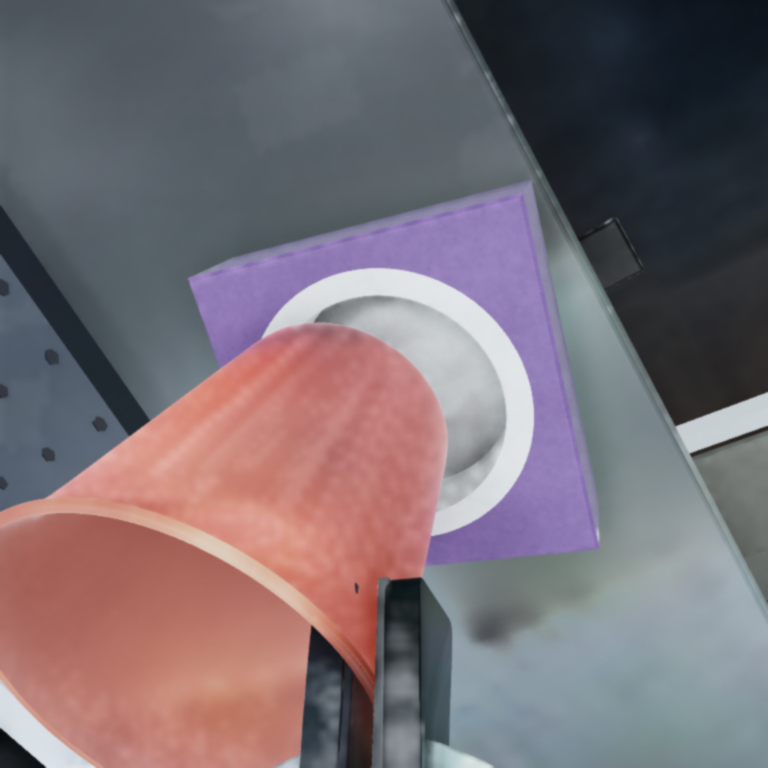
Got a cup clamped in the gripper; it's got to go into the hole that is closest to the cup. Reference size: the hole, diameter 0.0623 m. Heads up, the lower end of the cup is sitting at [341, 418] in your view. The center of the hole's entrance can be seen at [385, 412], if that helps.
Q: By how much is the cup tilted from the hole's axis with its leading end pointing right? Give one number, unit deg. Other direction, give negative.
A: 4

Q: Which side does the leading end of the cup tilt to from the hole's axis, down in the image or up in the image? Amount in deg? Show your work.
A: Leading end at [341, 418]
50 mm back along its center line: [254, 555]
If it were straight, that would be at [264, 520]
The difference has a component of 39.3 px down in the image
At about 4.33 px/mm, that's 39.3 / 4.33 = 9.1 mm
Its rear end leans asin(9.1 / 50) = 10° that way, so its leading end points up in the image
Answer: up, 10 deg
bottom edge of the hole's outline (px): [385, 515]
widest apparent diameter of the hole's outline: 239 px
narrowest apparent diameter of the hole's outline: 213 px
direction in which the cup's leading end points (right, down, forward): [0.30, -0.51, 0.80]
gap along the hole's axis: 6.2 mm
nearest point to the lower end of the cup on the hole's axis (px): [379, 421]
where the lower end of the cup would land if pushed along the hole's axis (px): [348, 409]
